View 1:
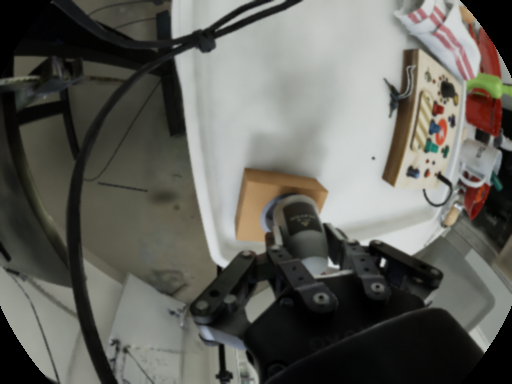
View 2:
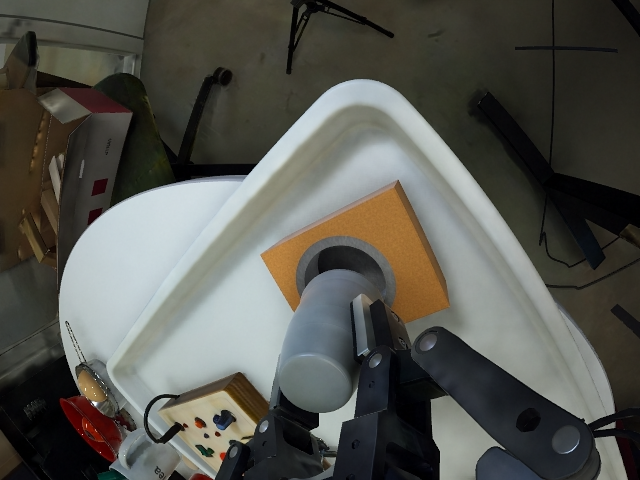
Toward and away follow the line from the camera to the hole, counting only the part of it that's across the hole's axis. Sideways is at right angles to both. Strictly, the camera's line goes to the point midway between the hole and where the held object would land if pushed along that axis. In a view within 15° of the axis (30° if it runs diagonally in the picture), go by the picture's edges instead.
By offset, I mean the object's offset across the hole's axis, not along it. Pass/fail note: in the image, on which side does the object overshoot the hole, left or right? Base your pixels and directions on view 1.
Right
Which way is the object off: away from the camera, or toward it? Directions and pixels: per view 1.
toward
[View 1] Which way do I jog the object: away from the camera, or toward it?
away
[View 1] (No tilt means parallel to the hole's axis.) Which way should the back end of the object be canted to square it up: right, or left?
It should be canted right.
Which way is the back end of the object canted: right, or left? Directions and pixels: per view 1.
It's canted left.
